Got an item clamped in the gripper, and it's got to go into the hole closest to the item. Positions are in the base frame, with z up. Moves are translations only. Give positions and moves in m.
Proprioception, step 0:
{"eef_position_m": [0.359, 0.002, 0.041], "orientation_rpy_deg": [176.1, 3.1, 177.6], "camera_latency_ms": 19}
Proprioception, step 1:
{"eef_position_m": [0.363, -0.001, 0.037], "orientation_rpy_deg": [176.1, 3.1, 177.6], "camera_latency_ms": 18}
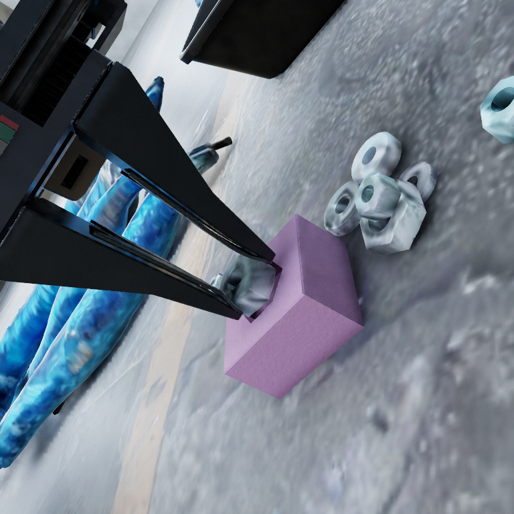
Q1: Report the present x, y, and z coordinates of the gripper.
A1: [0.363, -0.001, 0.037]
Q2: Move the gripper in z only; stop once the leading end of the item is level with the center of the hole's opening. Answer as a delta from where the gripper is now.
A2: [0.000, 0.000, -0.002]
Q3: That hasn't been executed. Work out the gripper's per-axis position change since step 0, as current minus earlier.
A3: [0.004, -0.003, -0.004]
